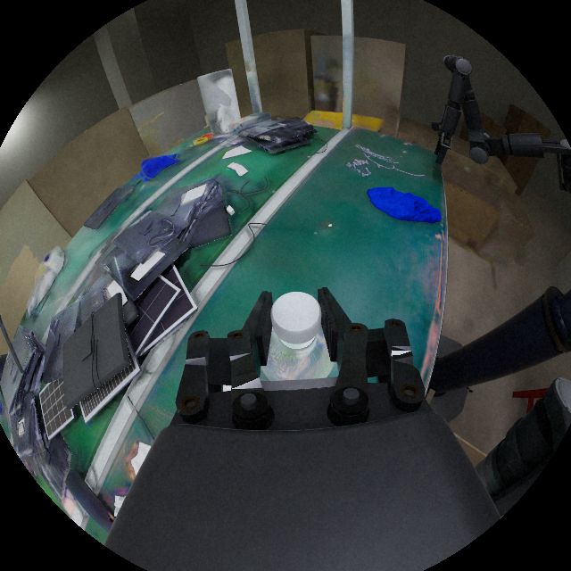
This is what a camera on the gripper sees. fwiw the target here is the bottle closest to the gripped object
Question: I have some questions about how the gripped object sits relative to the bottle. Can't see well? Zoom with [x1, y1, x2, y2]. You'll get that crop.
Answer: [250, 270, 350, 370]
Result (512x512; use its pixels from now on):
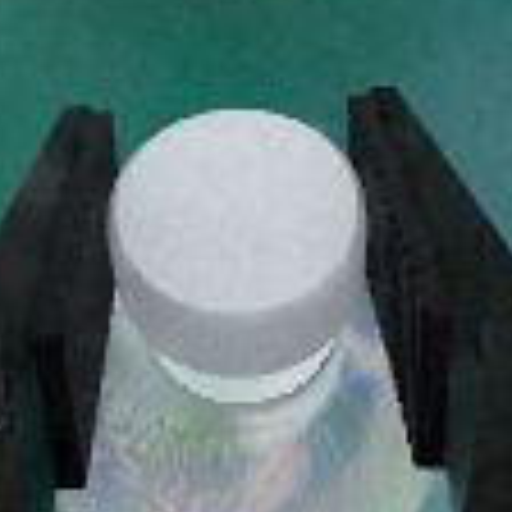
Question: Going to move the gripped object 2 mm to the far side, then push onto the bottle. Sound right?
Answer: No. That move goes the wrong way. Tilt the gripped object's rear end 8.6° to the near side, pivoting on its lower end. Shift the gripped object 2 mm to the near side. Then slide it straight on.
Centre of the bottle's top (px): [242, 310]
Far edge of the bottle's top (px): [233, 221]
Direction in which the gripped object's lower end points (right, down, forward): [0.07, 0.63, 0.77]
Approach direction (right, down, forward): [0.08, 0.51, 0.86]
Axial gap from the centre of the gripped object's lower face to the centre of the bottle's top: 14 mm
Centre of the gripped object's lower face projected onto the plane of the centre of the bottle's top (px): [242, 300]
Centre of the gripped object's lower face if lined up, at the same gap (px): [239, 279]
